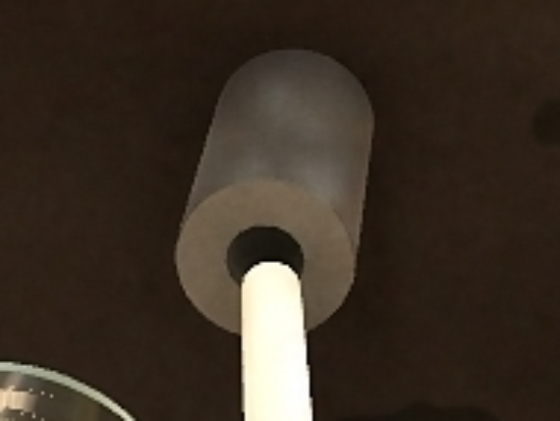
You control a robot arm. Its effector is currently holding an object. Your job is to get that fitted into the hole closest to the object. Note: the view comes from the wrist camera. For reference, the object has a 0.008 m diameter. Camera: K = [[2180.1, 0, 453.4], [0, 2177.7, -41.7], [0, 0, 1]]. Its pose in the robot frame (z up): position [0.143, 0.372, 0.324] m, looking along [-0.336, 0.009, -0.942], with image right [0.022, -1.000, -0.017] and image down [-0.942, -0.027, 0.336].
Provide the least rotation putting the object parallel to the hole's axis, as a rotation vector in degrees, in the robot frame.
[-7, -5, 0]
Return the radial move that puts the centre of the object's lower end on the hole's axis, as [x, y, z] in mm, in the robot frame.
[-0.1, 1.6, 0.0]
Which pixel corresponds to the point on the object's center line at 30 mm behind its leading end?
x=276, y=386
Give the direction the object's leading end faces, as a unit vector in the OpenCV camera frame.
[-0.10, -0.26, 0.96]
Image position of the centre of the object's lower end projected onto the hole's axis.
x=259, y=288
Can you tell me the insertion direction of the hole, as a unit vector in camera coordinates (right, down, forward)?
[0.02, -0.34, 0.94]
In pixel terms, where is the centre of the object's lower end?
x=270, y=288
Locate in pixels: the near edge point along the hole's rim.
x=272, y=225
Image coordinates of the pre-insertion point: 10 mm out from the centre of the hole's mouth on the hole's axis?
x=257, y=295
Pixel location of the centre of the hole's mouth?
x=265, y=260
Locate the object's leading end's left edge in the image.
x=241, y=284
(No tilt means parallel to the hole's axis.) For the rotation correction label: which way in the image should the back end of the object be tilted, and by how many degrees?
Left, 6°
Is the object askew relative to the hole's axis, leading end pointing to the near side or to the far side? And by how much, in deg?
far side, 6 degrees
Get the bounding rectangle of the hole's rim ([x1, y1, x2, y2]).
[225, 225, 305, 295]
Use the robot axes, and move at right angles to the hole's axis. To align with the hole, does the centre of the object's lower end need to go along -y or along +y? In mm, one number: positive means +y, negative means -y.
1.6
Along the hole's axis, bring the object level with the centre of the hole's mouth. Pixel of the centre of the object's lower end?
x=276, y=260
